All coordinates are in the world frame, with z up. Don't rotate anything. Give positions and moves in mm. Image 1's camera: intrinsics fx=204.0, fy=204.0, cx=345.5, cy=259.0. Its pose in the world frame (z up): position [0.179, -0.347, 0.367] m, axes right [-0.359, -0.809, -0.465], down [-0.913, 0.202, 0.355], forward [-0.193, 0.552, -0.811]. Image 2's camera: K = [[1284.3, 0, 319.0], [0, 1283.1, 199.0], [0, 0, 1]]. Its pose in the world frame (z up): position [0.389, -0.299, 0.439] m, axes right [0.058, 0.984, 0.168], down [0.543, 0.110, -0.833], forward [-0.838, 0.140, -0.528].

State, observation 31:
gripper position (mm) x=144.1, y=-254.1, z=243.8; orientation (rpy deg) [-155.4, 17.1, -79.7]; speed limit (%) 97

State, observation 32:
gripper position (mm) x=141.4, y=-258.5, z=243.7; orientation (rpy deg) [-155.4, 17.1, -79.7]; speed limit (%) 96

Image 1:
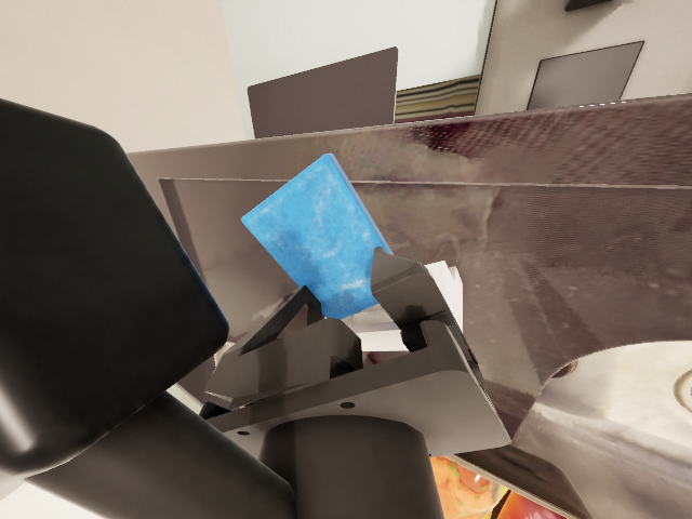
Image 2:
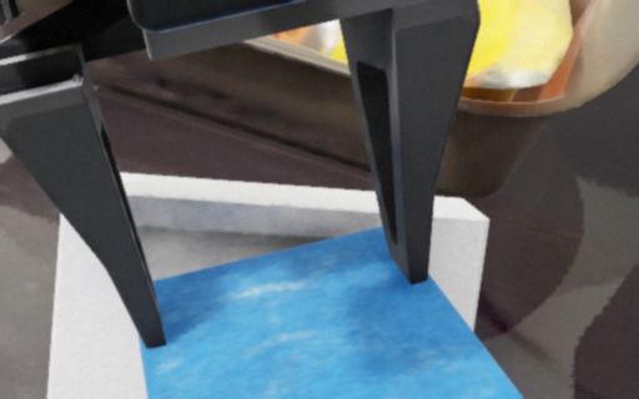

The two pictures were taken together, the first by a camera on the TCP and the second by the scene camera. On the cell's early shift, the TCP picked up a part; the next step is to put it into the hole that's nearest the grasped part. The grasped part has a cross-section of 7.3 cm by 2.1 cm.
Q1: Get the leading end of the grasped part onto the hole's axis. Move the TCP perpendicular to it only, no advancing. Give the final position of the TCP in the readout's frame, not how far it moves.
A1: x=141.9, y=-256.8, z=242.2

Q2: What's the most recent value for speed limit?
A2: 96%
